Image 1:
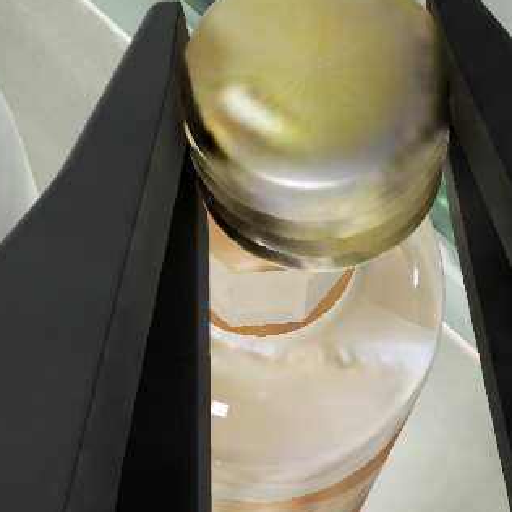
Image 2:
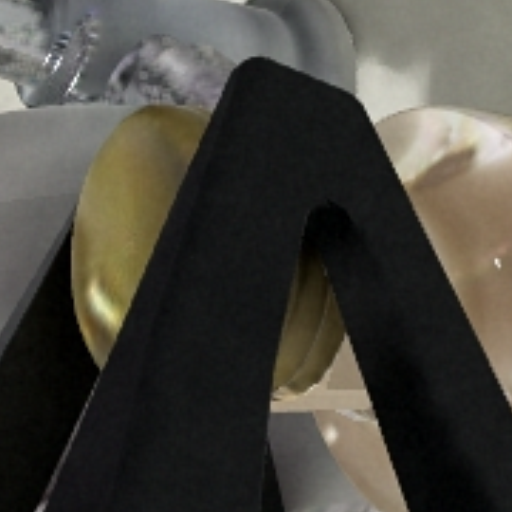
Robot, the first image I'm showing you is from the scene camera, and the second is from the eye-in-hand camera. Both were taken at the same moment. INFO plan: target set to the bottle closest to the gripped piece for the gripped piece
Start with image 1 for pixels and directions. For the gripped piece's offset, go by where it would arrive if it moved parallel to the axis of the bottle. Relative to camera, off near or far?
Far

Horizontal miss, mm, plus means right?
5.7 mm

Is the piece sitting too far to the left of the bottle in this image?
No

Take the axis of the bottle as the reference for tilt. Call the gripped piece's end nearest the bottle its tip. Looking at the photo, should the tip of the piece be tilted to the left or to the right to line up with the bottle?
To the left.
